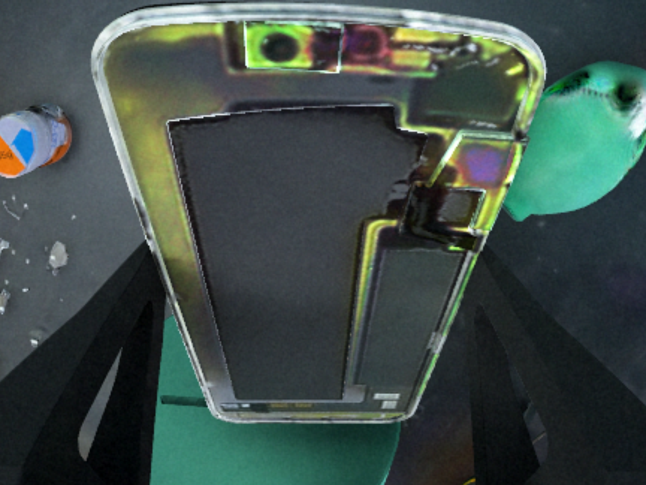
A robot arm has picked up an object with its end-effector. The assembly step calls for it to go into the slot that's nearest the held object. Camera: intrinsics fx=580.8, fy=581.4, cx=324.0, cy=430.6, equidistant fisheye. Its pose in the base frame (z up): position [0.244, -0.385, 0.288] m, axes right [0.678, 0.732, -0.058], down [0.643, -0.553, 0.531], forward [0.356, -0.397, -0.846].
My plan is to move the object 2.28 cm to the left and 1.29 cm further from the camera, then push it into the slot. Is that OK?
No. Tilt the object's back end 4° further from the camera, pivoting on its leading end. Turn it 5° clockwise, as seen from its back end. Then make that move, and slide it straight in.

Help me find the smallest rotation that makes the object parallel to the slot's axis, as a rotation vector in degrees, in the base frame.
[-2, -3, 1]

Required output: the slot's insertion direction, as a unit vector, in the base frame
[0.57, -0.61, -0.55]
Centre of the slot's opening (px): [251, 405]
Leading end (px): [310, 420]
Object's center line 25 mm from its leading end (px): [312, 393]
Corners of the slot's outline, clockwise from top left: [160, 394], [347, 408], [346, 417], [158, 403]
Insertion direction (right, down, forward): [-0.03, 0.41, 0.91]
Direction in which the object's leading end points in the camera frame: [-0.04, 0.36, 0.93]
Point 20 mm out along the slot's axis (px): [247, 381]
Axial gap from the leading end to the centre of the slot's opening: 0.80 cm
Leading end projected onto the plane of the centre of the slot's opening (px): [310, 429]
